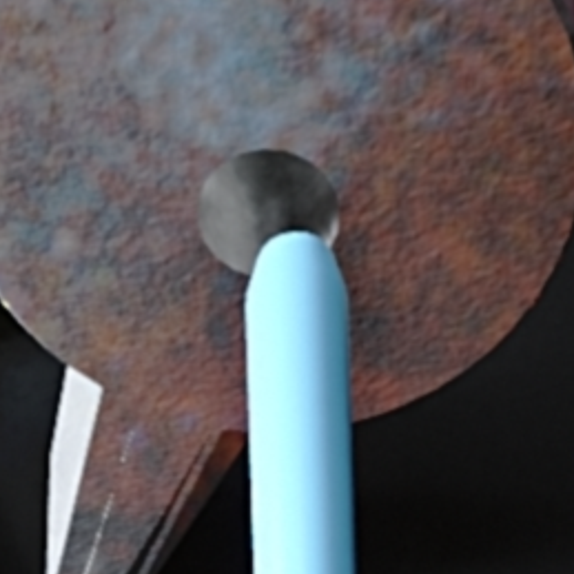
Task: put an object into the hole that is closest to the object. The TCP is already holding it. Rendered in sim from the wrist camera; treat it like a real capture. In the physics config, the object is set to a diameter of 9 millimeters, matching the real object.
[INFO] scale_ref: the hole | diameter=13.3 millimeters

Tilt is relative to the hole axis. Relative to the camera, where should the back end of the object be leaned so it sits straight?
Toward the camera

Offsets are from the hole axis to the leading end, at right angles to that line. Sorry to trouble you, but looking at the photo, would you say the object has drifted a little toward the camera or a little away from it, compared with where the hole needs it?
toward

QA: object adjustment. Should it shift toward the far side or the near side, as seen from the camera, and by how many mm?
Far side, 3 mm

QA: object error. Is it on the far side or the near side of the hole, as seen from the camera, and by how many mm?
Near side, 3 mm

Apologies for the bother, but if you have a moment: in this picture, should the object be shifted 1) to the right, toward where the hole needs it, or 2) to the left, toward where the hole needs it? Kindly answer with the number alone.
2

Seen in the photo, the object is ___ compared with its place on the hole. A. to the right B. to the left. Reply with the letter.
A

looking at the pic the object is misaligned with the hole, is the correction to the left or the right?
to the left
